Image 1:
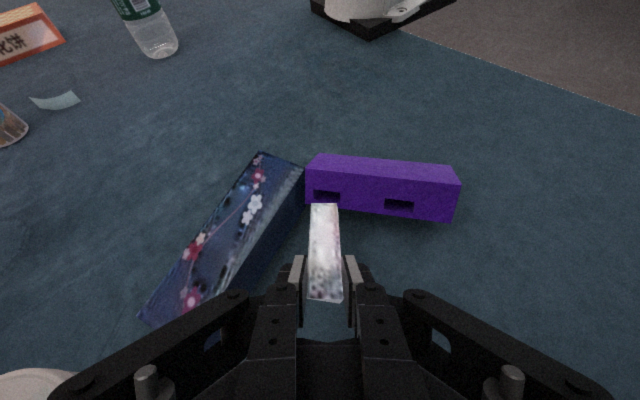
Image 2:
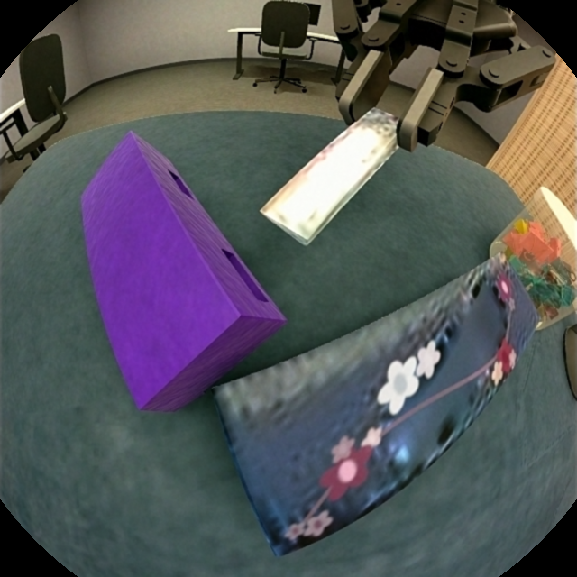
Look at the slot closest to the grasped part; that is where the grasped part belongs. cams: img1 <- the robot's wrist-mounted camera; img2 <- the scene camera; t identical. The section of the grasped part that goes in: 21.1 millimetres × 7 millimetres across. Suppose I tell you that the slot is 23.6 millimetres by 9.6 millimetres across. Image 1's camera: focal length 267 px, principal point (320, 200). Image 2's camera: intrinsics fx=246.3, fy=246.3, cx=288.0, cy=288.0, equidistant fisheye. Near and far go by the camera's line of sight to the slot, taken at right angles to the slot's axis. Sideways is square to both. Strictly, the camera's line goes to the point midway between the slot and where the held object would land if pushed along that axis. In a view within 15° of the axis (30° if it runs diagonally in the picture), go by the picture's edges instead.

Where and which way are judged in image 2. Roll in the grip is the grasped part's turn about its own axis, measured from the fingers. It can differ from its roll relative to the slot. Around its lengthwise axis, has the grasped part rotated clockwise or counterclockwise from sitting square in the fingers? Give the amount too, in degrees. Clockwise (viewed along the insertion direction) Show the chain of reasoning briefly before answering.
Across its leading end, its midline runs from (260, 216) to (307, 246)
Square in the fingers, that would run from (260, 216) to (307, 245)
So it's rolled about 1° counterclockwise
Final answer: Counterclockwise, 1°
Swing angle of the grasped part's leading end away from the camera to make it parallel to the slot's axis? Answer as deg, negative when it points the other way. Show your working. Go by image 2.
If it were straight, the grasped part would be seen about 90° from end-on
It's seen about 109° from end-on
Its tail end leans 109 - 90 = 19° away from the camera, so its leading end points toward the camera
Final answer: +19
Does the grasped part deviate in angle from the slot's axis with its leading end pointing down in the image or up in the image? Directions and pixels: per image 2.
Down
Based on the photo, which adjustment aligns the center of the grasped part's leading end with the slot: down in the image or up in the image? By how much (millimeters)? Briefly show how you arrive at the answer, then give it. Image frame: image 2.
Leading end at (282, 230), slot at (244, 274)
Gap along the axis ≈ 19.0 mm
Pushed straight in, it lands at (240, 269)
Its miss has a component of 6.4 px up in the image
Scale that way ≈ 3.02 px/mm
Offset = 6.4 / 3.02 = 2.1 mm
Final answer: Down, 2.1 mm
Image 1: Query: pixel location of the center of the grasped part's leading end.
(324, 206)
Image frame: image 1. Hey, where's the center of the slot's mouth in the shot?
(326, 196)
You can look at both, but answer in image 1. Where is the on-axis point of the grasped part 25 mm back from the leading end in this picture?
(324, 229)
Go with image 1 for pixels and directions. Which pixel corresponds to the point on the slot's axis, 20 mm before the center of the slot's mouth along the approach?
(320, 206)
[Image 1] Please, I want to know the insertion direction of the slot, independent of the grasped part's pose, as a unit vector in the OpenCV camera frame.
[0.24, -0.42, 0.88]
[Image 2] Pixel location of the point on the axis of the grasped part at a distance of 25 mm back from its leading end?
(327, 183)
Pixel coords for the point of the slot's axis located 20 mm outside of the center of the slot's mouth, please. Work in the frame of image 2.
(289, 232)
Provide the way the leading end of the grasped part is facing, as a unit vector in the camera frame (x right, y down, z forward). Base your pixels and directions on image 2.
[-0.63, 0.76, -0.16]
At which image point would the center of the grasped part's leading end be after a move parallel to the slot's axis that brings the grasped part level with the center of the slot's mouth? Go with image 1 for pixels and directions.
(329, 196)
